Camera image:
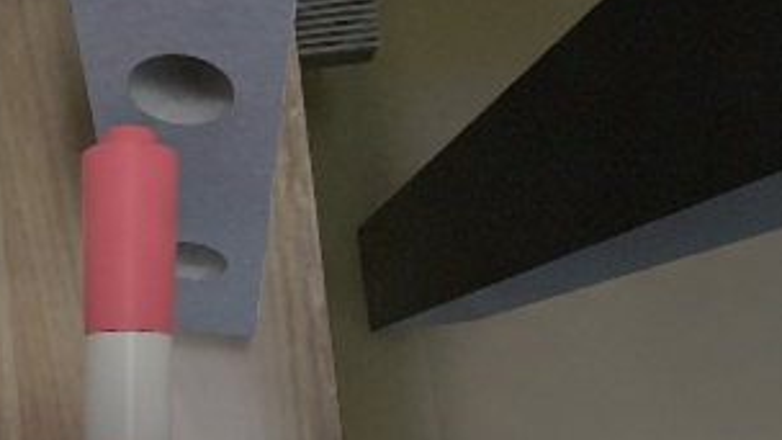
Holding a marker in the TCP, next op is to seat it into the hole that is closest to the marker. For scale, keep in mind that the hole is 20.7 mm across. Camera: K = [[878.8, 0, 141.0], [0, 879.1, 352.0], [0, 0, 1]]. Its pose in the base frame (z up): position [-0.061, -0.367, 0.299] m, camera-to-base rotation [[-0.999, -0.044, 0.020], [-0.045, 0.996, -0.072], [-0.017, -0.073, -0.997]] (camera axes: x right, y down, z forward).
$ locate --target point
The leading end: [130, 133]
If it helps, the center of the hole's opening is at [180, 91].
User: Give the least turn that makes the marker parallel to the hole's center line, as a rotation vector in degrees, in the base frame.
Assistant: [15, 1, -8]
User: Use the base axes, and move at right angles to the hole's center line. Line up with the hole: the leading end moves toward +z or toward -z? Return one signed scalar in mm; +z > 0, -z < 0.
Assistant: -0.1
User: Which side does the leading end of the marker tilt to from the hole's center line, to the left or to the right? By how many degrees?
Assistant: Left, 9 degrees
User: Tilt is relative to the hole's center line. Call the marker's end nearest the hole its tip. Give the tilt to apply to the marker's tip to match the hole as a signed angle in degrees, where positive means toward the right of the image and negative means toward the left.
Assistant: +9°
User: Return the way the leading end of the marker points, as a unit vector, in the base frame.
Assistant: [0.04, -1.00, -0.03]
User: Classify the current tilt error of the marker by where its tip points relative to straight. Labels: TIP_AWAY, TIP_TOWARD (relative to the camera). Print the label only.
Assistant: TIP_TOWARD
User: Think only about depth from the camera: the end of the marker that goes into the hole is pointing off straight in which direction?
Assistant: Toward the camera
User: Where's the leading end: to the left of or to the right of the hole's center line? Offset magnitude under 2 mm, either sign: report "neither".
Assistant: Left
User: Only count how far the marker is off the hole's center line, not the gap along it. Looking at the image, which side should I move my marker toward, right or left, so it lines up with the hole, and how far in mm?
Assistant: Right, 8.1 mm
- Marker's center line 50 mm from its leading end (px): [128, 399]
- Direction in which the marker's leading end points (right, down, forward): [0.00, -0.99, 0.11]
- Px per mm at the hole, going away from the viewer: 3.3
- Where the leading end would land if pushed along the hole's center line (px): [138, 85]
